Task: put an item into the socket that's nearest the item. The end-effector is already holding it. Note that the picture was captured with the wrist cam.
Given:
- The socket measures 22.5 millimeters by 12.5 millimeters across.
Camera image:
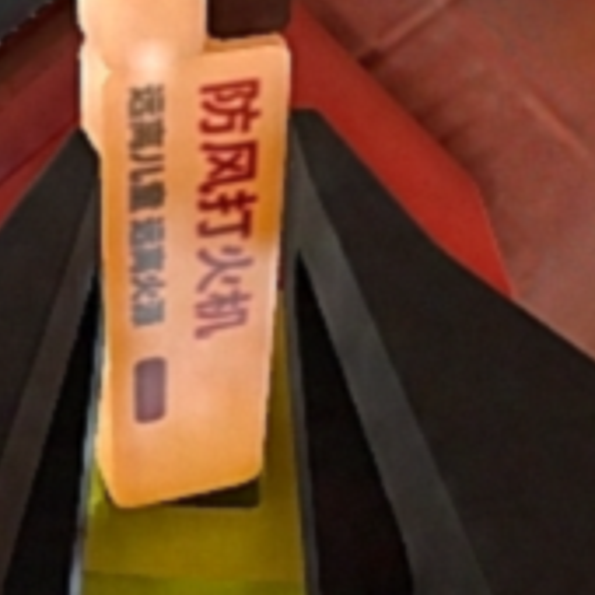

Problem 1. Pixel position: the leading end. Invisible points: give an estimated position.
x=178, y=473

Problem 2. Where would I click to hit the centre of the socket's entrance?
x=177, y=473

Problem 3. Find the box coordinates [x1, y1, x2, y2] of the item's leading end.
[97, 433, 261, 515]

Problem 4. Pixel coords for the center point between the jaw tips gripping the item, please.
x=195, y=163

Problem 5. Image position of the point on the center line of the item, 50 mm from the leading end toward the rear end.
x=183, y=151

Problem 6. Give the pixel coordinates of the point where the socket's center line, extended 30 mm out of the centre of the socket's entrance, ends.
x=175, y=291

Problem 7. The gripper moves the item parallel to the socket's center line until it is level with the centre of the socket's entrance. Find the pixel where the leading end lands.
x=178, y=487

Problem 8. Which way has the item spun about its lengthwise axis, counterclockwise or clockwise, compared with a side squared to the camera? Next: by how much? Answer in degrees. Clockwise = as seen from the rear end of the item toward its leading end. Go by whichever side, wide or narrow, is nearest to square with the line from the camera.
counterclockwise, 17 degrees

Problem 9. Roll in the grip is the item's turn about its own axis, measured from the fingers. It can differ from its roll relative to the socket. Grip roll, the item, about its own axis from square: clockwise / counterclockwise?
counterclockwise

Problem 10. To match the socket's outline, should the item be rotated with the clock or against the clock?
with

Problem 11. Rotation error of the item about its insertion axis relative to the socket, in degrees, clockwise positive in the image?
-22

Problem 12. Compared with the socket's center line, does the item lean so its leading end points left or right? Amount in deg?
left, 1 degree

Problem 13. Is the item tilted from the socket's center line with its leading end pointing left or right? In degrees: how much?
left, 1 degree

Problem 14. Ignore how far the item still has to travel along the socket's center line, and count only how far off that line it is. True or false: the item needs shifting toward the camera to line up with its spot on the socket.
False

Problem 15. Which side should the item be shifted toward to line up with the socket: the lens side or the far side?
the far side

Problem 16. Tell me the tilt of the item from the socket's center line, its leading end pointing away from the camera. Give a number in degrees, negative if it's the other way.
5

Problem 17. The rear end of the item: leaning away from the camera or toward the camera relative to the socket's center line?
toward
